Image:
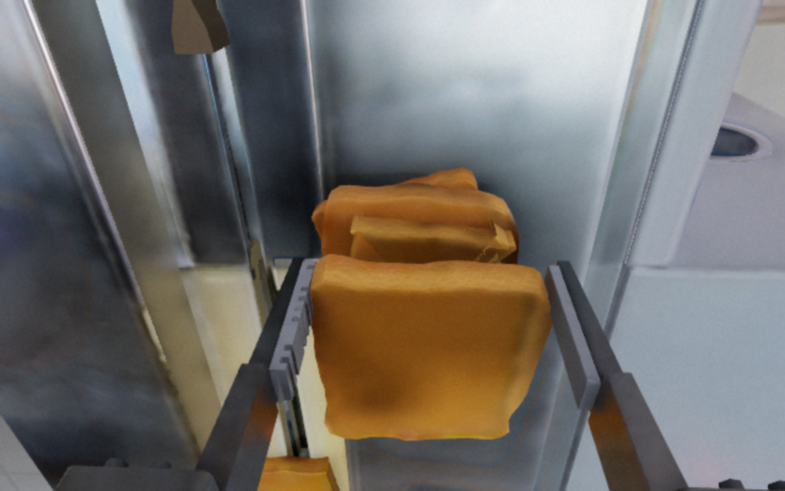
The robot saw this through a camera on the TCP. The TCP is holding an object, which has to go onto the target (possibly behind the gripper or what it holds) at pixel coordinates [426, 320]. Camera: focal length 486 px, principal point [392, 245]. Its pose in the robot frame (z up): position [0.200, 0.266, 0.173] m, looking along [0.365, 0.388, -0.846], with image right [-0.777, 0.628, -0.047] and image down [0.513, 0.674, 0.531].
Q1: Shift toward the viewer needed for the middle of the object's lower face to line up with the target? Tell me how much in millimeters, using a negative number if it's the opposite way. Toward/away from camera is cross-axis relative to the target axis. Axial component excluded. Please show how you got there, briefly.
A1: Leading end at [423, 347], target at [426, 320]
Gap along the axis ≈ 10.9 mm
Pushed straight on, it lands at [423, 327]
Its miss has a component of 7.5 px away from the viewer
Scale that way ≈ 1.97 px/mm
Offset = 7.5 / 1.97 = 3.8 mm
So: 3.8

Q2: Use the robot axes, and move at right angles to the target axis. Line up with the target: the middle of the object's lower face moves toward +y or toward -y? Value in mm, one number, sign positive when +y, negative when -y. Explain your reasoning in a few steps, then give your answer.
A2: Move to the right ≈ 1.3 mm, along [-0.81, 0.59, 0.00]
Move away from the viewer ≈ -3.8 mm, along [0.59, 0.81, 0.00]
y: 1.3 × 0.59 + -3.8 × 0.81 = -2.3 mm
So: -2.3

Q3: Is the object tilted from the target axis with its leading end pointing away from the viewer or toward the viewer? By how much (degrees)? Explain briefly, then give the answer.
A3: If it were straight, the object would be seen about 44° from end-on
It's seen about 53° from end-on
Its tail end leans 53 - 44 = 9° away from the viewer, so its leading end points toward the viewer
So: Toward, 9°

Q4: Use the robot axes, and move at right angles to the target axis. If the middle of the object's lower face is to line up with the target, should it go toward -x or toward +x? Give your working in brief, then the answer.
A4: Move to the right ≈ 1.3 mm, along [-0.81, 0.59, 0.00]
Move away from the viewer ≈ -3.8 mm, along [0.59, 0.81, 0.00]
x: 1.3 × -0.81 + -3.8 × 0.59 = -3.3 mm
So: -x

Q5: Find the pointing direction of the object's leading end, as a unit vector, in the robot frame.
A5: [-0.10, -0.13, -0.99]

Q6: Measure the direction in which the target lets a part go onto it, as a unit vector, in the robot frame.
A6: [0.00, 0.00, -1.00]

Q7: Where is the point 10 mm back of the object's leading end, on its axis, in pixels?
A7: [423, 370]

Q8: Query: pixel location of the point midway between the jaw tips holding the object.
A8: [428, 275]

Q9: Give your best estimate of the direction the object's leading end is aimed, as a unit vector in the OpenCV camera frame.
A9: [0.04, -0.66, 0.75]

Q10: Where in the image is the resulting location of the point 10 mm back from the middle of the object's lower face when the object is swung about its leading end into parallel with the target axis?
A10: [423, 367]
